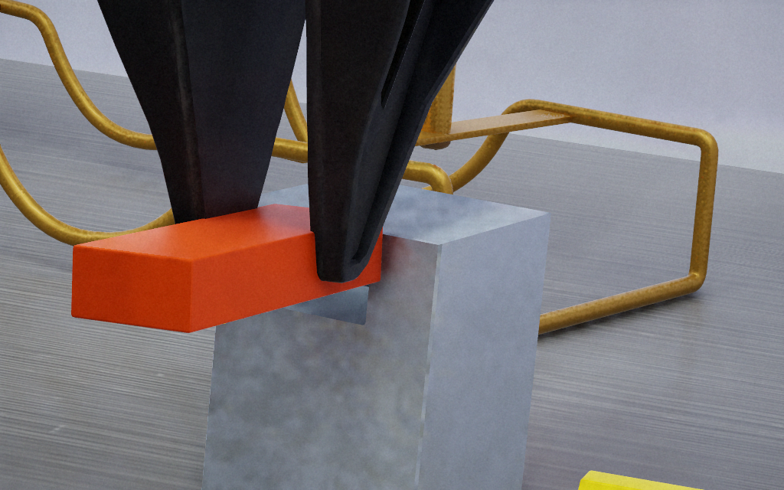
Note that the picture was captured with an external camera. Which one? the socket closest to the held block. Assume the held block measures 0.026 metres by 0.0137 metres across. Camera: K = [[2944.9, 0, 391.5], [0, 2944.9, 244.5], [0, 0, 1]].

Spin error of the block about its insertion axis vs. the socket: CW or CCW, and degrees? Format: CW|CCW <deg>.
CCW 4
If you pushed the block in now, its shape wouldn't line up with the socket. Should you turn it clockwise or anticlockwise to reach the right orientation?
Turn it clockwise.
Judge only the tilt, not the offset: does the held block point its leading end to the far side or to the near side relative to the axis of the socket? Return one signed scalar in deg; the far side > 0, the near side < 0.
1
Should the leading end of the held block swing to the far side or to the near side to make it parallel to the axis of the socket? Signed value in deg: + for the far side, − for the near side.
-1
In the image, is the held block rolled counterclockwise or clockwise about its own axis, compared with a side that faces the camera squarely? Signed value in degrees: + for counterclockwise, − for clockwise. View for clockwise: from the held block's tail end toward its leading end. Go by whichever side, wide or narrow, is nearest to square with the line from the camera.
-18
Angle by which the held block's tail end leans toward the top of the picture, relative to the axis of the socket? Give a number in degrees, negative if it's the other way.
1
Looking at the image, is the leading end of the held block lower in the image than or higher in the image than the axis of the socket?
higher
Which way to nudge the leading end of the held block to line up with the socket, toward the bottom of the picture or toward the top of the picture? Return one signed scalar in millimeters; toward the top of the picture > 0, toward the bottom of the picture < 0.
-6.4
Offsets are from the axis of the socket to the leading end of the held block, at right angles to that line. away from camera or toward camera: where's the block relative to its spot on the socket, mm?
toward camera, 6.7 mm
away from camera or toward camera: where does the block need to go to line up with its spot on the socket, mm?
away from camera, 6.7 mm
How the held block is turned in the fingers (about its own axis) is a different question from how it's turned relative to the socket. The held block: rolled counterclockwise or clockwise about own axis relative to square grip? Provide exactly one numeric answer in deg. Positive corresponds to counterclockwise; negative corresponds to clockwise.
0
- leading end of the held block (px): (327, 242)
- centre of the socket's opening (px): (311, 278)
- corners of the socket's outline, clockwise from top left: (257, 232), (371, 255), (365, 325), (251, 301)
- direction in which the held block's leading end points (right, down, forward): [0.45, -0.11, 0.88]
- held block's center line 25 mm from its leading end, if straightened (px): (266, 258)
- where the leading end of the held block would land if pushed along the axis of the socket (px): (330, 241)
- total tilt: 1°
